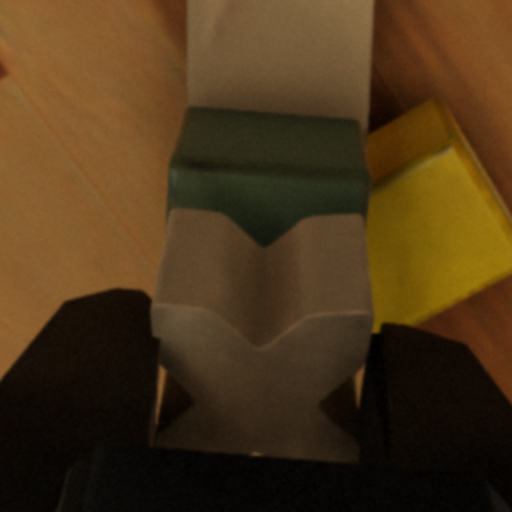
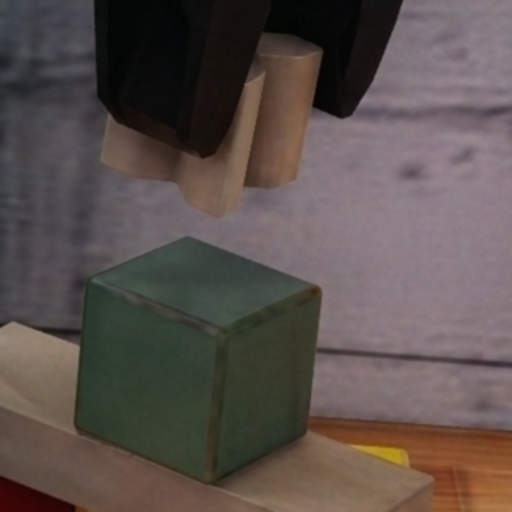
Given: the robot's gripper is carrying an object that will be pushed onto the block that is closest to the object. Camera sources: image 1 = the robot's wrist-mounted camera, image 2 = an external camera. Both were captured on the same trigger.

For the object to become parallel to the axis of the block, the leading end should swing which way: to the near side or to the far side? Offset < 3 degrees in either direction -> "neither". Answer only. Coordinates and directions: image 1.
far side
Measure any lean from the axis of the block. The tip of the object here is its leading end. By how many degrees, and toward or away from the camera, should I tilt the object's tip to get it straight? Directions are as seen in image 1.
5.8 degrees, away from the camera.
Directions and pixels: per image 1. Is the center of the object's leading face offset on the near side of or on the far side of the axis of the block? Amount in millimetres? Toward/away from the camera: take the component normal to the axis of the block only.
near side, 3.5 mm
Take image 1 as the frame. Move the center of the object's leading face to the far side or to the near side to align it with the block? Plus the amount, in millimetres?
far side, 3.5 mm
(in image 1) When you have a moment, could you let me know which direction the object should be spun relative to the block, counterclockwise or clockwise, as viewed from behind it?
Clockwise
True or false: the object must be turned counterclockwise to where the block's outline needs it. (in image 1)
False
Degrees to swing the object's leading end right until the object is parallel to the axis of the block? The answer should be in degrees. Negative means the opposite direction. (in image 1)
-0.6
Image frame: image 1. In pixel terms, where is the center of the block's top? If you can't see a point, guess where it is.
[262, 263]
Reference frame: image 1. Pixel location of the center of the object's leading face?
[263, 294]
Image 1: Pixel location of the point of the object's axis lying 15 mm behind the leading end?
[260, 357]
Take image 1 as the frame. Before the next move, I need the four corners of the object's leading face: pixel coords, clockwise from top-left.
[169, 205], [364, 213], [351, 378], [169, 370]
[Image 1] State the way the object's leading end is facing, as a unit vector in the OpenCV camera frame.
[0.04, -0.44, 0.90]
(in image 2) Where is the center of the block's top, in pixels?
[205, 280]
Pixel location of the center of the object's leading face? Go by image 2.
[199, 171]
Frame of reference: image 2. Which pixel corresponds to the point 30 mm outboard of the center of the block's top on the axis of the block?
[222, 114]
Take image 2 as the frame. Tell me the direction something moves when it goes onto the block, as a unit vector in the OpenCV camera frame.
[-0.12, 0.91, 0.39]
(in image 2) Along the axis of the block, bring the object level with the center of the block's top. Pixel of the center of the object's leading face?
[189, 273]
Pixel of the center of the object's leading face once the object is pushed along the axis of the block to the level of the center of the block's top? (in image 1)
[264, 241]
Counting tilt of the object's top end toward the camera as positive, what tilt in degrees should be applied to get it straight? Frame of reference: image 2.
-3.6°
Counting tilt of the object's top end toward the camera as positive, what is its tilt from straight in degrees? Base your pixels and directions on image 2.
3.6°
